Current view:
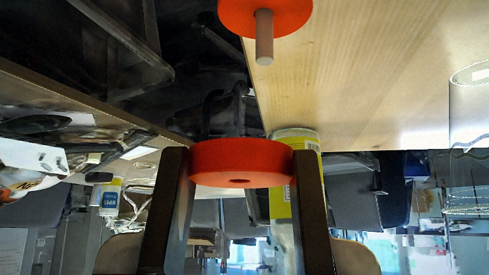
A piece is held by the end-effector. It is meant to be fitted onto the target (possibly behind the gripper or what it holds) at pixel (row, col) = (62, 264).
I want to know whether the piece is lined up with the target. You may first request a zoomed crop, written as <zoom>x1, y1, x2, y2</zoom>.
<zoom>160, 30, 330, 200</zoom>
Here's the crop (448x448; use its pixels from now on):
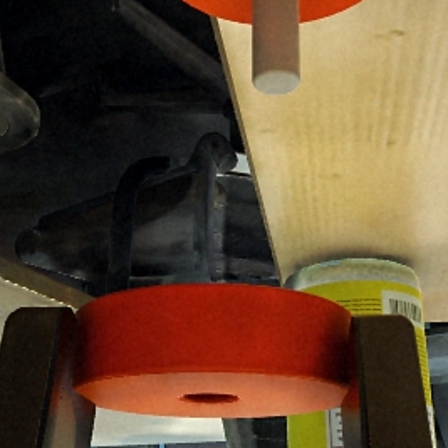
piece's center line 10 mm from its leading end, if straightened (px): (213, 397)
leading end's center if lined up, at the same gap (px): (281, 318)
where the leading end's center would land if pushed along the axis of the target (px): (215, 91)
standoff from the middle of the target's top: 34 mm

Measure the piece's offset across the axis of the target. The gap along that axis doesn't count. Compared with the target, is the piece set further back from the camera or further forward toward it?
Further back

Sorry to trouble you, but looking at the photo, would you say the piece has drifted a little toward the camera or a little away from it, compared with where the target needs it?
away
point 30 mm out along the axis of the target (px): (280, 288)

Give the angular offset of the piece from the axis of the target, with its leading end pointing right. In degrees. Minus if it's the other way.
0.3
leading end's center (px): (214, 321)
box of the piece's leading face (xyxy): [73, 281, 354, 351]
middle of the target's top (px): (276, 84)
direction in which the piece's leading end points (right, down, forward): [0.01, -0.96, 0.29]
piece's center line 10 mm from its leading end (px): (213, 397)
